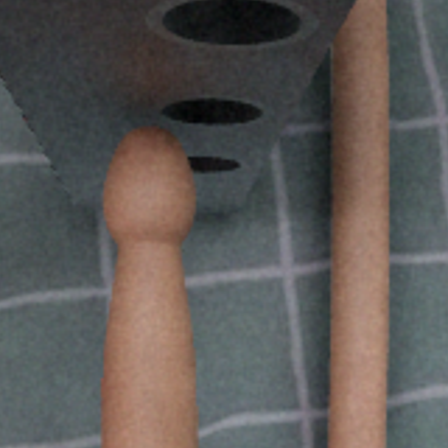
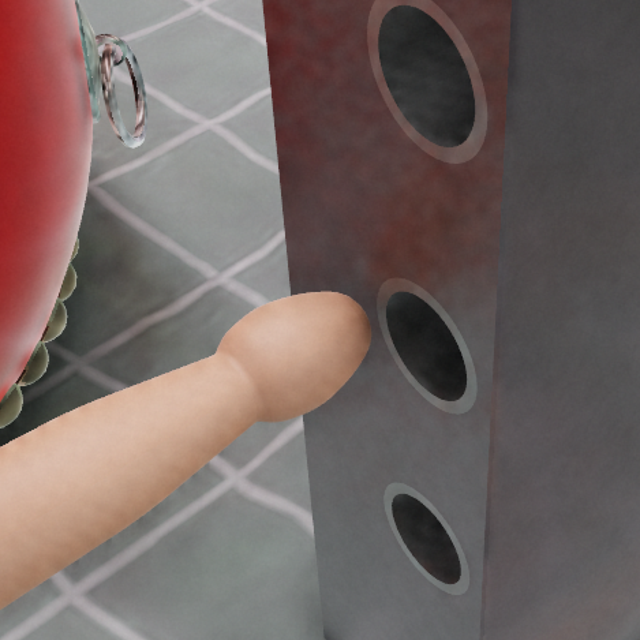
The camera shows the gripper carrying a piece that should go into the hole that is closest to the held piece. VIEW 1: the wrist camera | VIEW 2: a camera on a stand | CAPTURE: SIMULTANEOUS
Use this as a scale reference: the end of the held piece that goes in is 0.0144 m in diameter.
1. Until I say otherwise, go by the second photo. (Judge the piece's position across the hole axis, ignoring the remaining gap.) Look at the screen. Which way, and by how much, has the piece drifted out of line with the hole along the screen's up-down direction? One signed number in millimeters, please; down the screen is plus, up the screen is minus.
-8 mm

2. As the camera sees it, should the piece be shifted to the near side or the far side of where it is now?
the near side
